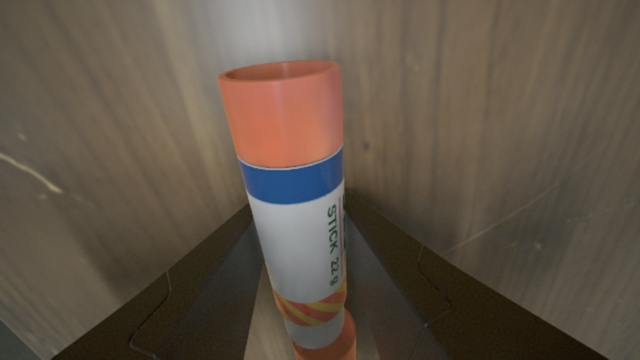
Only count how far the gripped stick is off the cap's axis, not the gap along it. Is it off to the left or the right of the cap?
left
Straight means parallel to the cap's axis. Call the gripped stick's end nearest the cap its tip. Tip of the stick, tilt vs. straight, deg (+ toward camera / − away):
-5°
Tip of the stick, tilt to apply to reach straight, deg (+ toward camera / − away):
5°
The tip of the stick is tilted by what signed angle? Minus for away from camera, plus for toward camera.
-5°
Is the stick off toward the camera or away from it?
away
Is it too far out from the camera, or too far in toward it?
Too far out from the camera, 1.6 mm.
